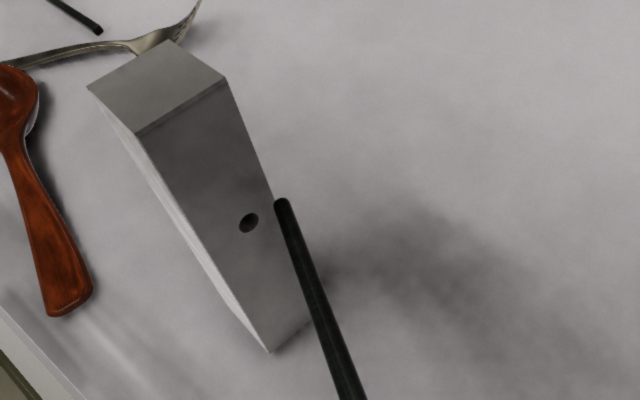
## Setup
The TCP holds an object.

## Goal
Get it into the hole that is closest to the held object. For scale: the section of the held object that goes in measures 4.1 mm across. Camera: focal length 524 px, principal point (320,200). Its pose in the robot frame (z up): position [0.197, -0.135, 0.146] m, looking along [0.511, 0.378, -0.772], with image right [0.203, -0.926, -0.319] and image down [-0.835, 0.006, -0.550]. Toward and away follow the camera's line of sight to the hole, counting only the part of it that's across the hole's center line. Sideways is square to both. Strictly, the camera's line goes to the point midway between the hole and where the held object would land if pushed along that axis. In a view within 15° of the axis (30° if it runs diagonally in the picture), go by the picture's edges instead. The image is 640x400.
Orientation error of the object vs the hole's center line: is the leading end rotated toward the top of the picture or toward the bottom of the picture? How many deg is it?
up, 21°
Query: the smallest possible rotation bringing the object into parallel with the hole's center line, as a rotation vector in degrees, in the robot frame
[3, -2, 22]
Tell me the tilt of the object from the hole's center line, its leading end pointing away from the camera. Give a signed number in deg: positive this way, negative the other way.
7
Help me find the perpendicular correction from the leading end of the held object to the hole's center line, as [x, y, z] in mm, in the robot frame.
[-6.6, 4.8, -2.6]
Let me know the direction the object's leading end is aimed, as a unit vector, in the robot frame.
[0.85, 0.53, -0.06]
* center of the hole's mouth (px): (248,222)
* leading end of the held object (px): (280,201)
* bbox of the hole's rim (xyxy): [239, 213, 258, 232]
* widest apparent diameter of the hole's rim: 23 px
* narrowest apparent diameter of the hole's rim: 15 px
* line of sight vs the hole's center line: 48°
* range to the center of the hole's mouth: 12.4 cm
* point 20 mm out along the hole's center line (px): (300,271)
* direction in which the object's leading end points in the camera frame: [-0.30, -0.67, 0.68]
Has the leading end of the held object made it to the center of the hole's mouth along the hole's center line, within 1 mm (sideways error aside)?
no
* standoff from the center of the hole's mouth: 4.1 mm
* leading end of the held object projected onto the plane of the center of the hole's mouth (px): (270,193)
